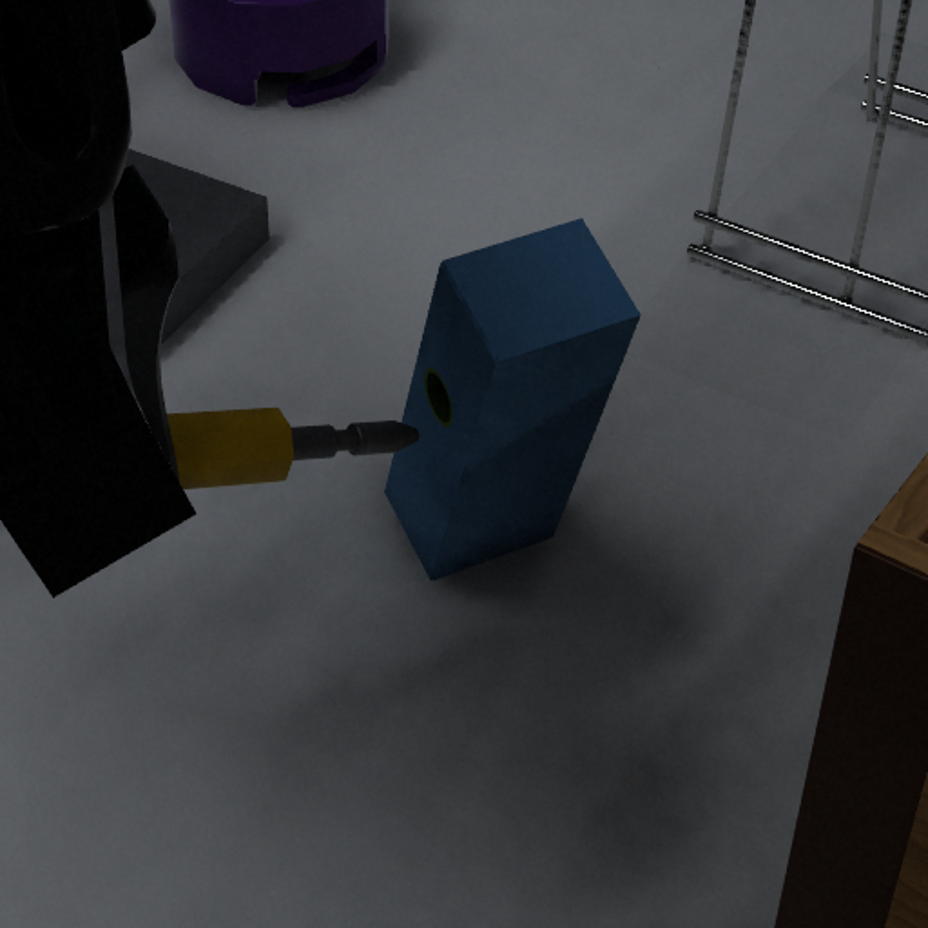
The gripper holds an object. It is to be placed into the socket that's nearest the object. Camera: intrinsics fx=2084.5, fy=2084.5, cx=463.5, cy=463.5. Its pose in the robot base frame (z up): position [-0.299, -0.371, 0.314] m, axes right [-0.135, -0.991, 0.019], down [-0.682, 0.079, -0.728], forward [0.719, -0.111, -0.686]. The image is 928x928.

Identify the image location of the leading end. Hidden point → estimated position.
(416, 434)

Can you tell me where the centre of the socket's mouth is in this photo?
(438, 397)

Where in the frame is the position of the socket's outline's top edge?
(430, 372)

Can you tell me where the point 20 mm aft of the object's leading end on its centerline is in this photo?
(322, 441)

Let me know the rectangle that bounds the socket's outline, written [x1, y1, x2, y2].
[426, 372, 450, 422]

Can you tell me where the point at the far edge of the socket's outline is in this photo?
(429, 400)

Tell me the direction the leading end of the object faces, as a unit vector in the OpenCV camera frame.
[0.83, -0.07, 0.55]

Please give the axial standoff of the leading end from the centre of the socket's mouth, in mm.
8.7

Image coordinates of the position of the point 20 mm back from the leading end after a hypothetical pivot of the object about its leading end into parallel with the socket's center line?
(318, 468)

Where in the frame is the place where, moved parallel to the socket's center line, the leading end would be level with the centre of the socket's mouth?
(458, 421)

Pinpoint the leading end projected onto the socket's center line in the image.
(397, 411)

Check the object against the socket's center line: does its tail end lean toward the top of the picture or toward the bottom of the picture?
Up

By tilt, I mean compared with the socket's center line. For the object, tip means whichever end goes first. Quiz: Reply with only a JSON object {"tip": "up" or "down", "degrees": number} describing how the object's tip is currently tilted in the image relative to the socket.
{"tip": "down", "degrees": 12}

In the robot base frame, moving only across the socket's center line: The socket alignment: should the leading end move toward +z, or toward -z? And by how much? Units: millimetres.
0.7 mm -z

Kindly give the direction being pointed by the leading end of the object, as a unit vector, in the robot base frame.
[0.33, -0.89, -0.31]

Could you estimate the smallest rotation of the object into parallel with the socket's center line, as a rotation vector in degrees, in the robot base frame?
[-17, -6, 0]

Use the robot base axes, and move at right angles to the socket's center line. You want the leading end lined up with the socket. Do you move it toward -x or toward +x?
+x

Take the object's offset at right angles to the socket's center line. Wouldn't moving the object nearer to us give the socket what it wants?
No

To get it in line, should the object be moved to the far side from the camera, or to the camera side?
To the far side from the camera, 6.2 mm.

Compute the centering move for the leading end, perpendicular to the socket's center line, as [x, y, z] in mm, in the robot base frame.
[7.7, 2.8, -0.7]

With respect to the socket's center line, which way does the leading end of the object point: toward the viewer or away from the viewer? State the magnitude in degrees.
13 deg away

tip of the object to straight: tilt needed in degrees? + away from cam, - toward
-13°

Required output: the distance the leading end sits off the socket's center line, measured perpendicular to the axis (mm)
8.2
